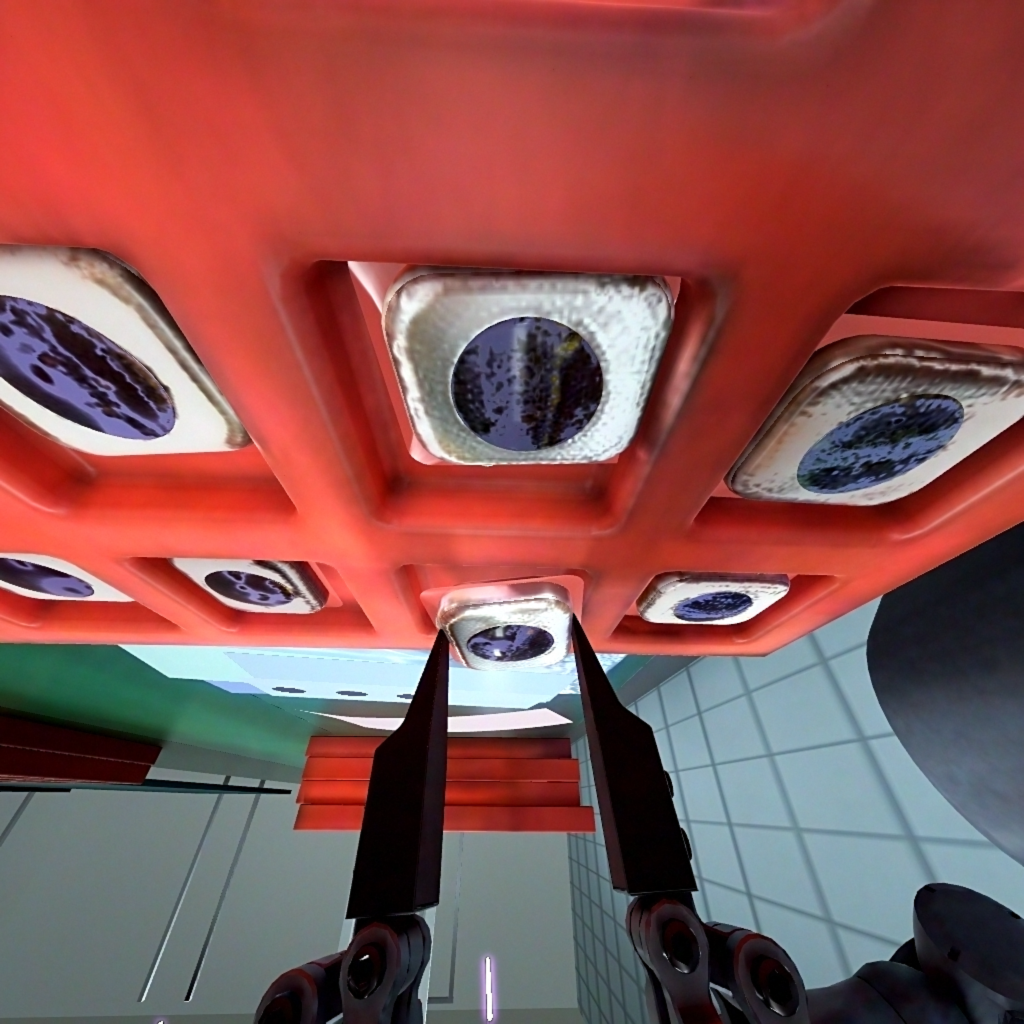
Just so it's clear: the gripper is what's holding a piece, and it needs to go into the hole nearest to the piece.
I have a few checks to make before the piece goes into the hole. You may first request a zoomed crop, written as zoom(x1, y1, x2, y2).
zoom(250, 310, 740, 800)
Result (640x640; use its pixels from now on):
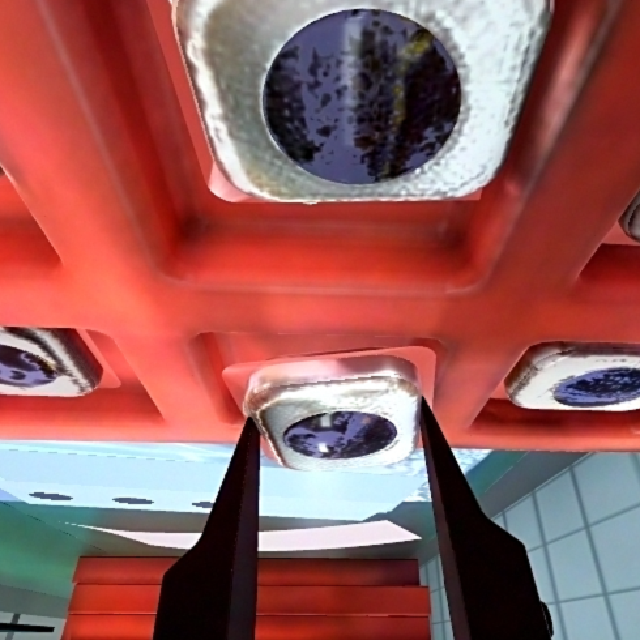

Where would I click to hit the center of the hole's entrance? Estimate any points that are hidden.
x=318, y=391

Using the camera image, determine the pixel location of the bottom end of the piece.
x=338, y=397

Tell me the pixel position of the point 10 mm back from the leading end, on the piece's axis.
x=340, y=437

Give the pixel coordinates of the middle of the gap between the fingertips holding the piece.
x=337, y=404

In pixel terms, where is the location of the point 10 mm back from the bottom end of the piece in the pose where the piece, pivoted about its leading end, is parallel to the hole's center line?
x=337, y=438

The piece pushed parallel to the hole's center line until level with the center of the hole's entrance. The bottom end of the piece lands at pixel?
x=338, y=376

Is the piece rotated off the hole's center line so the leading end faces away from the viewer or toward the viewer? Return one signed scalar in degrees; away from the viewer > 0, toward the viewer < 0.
5

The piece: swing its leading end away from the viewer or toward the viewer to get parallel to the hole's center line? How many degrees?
5 deg toward

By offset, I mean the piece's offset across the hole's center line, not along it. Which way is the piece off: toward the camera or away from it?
Toward the camera, 9.2 mm.

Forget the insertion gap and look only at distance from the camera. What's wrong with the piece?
Too close to the camera.

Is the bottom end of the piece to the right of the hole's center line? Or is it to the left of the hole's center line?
right

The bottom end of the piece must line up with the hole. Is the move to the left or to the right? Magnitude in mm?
5.0 mm left

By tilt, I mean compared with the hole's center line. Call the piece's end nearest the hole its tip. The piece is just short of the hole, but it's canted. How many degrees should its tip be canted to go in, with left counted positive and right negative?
-3°

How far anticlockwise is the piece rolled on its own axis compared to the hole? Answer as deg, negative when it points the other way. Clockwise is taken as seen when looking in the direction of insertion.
9

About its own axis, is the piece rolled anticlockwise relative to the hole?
yes
